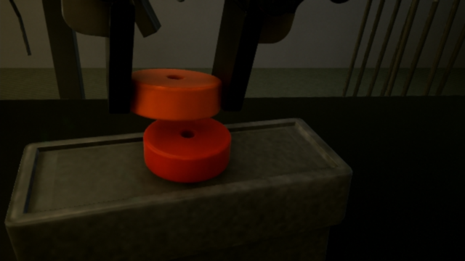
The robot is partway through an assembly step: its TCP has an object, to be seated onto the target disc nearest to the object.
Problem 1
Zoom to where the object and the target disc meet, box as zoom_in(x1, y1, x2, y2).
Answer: zoom_in(50, 40, 270, 260)
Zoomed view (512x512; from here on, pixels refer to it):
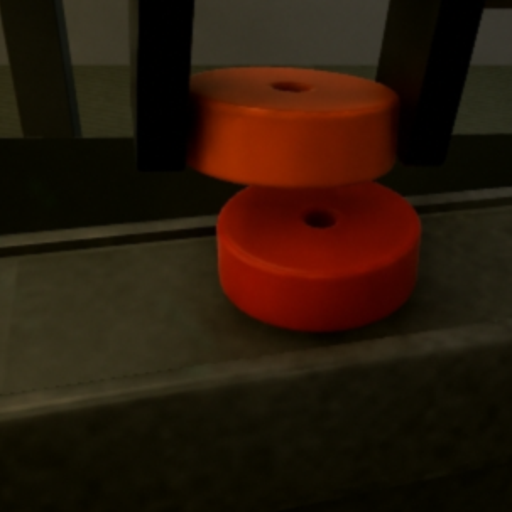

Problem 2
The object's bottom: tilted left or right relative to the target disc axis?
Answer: left

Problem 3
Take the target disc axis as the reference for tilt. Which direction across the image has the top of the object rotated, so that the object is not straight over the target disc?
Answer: Right

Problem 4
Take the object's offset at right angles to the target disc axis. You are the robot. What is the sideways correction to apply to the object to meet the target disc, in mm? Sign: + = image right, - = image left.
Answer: +5.1 mm

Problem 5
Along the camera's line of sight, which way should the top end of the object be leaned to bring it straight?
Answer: Toward the camera

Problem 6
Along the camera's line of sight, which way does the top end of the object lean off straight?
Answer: Away from the camera
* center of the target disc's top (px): (320, 216)
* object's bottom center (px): (289, 157)
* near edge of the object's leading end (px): (287, 191)
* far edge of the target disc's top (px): (319, 169)
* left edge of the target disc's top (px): (216, 216)
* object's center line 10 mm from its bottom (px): (291, 96)
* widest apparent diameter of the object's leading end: 215 px
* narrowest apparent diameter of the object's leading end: 61 px
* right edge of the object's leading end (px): (394, 162)
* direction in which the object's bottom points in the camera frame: [-0.09, 0.94, 0.33]
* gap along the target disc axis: 0.0110 m
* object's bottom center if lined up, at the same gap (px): (321, 157)
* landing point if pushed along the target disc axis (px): (289, 216)
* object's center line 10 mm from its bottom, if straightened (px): (288, 99)
